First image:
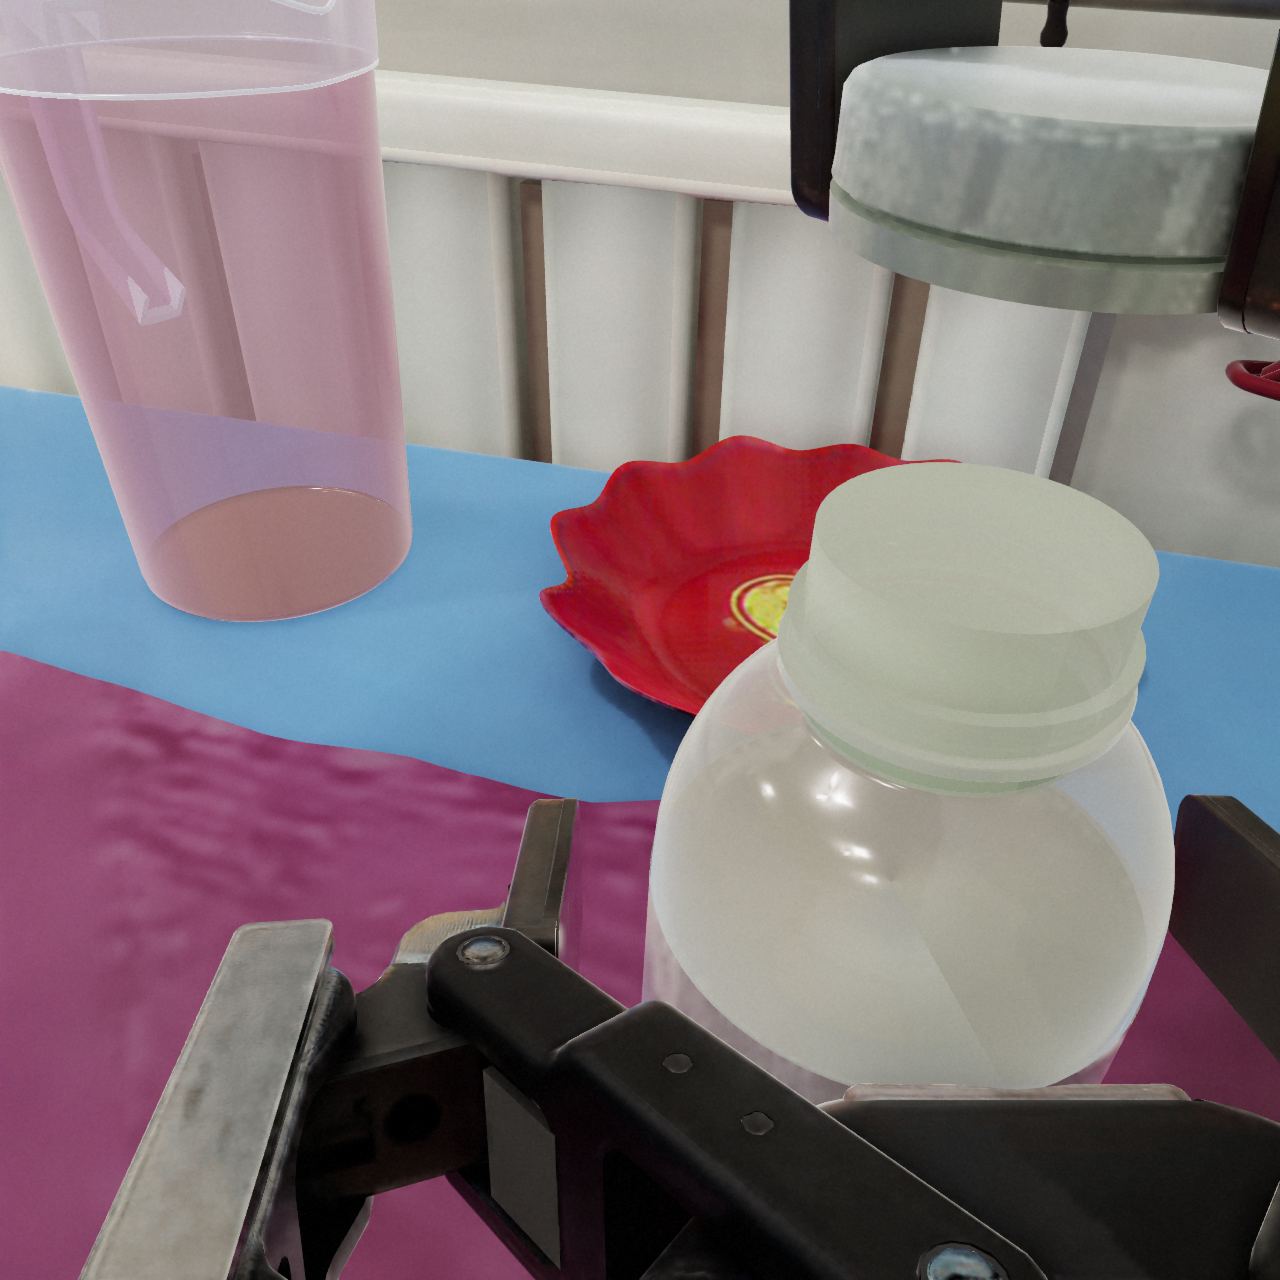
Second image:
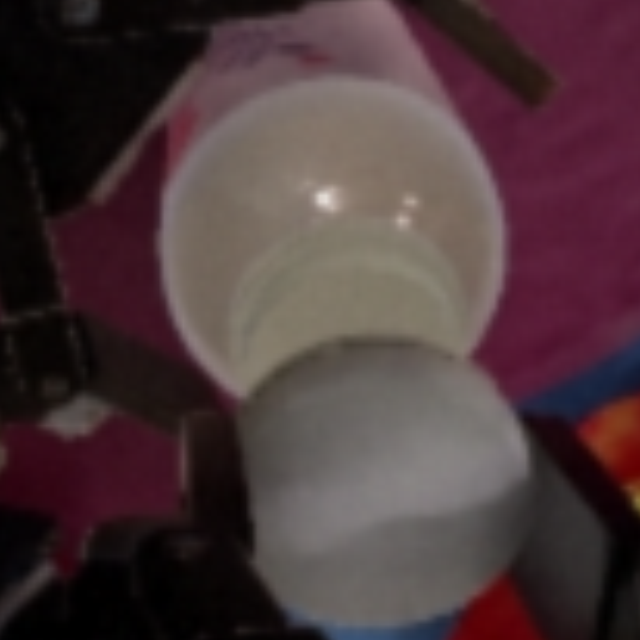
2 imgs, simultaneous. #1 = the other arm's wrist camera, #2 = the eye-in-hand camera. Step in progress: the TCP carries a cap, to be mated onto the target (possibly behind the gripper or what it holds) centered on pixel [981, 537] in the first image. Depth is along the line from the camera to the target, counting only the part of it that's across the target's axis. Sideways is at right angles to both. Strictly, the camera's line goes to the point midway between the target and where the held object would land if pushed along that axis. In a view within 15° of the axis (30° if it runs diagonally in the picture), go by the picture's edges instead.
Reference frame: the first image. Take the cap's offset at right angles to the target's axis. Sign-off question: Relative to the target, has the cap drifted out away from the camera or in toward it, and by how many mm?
In toward the camera, 3.5 mm
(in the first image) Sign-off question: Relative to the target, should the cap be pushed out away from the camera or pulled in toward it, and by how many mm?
Out away from the camera, 3.5 mm
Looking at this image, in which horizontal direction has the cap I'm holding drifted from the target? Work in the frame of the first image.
To the right.
